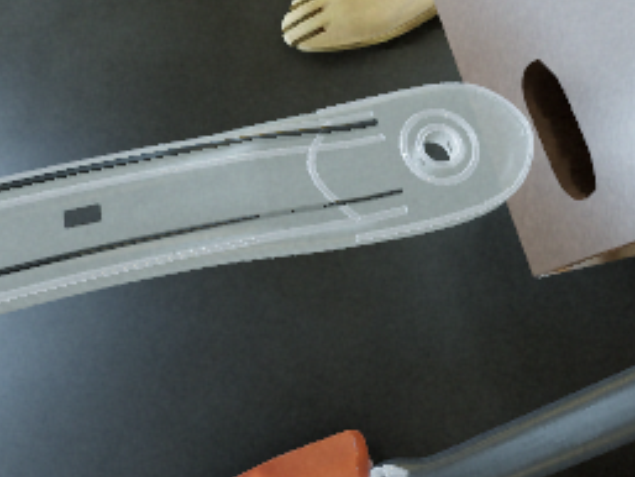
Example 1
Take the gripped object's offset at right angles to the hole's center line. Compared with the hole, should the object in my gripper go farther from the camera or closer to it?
It should go closer to the camera.

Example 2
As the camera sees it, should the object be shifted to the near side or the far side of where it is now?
the near side

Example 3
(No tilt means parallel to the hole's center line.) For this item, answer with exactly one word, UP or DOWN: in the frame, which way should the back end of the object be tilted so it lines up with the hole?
UP

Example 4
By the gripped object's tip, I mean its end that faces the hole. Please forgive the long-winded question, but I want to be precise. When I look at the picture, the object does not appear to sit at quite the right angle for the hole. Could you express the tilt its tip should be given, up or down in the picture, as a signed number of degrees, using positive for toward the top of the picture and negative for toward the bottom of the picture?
-9°

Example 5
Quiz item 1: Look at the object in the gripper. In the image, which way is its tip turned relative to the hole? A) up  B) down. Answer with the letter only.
A

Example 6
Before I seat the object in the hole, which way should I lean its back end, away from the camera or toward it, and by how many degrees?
Toward the camera, by 9 degrees.

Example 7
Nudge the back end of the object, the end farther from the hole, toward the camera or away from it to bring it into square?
Toward the camera
